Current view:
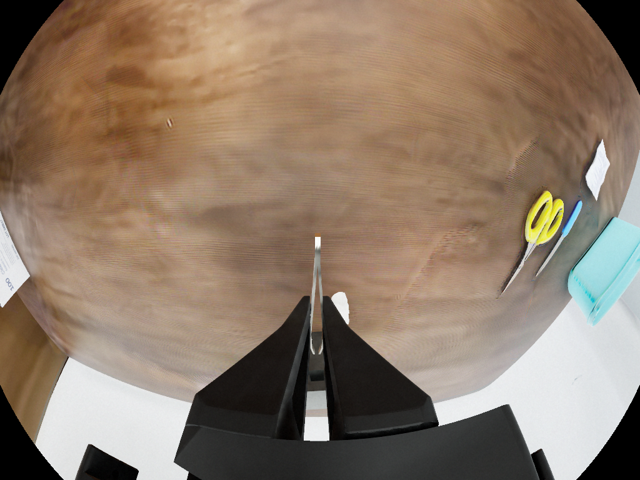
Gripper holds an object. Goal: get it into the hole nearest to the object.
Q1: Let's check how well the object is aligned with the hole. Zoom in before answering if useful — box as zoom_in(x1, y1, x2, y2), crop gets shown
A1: zoom_in(270, 300, 370, 400)
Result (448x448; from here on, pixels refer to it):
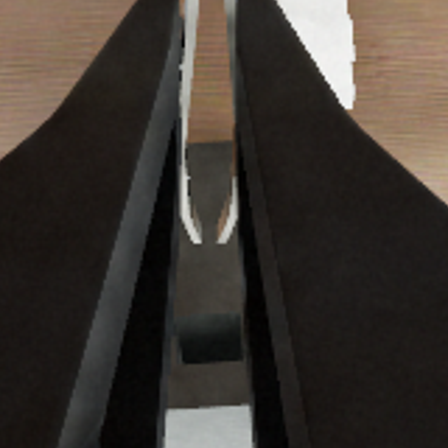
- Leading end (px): [209, 234]
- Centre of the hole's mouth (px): [208, 338]
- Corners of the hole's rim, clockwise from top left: [174, 315], [239, 311], [243, 360], [176, 365]
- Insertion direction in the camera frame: [0.04, 0.84, 0.55]
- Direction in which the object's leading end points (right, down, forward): [-0.01, 0.83, 0.56]
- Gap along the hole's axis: 37 mm
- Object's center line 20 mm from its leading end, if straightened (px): [200, 151]

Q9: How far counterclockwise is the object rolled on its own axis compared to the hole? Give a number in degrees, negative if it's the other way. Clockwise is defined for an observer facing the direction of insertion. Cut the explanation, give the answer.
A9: -2

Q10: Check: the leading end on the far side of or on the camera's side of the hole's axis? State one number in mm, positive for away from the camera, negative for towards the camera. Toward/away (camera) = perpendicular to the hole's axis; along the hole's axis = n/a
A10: -2

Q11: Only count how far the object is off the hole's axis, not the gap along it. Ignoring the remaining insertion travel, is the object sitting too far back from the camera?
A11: No.

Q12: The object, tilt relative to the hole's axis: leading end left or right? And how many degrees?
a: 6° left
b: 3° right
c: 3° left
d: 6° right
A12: c

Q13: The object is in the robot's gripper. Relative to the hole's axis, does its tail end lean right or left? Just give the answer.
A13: Right

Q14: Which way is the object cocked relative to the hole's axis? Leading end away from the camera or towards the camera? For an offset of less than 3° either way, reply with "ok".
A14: ok

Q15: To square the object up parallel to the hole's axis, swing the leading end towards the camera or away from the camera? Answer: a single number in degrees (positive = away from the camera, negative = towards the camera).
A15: -2

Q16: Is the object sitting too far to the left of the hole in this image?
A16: No

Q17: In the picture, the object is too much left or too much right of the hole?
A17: Too much right

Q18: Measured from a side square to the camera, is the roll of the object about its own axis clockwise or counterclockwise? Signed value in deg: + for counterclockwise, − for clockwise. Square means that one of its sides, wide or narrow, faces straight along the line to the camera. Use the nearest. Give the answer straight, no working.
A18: 1
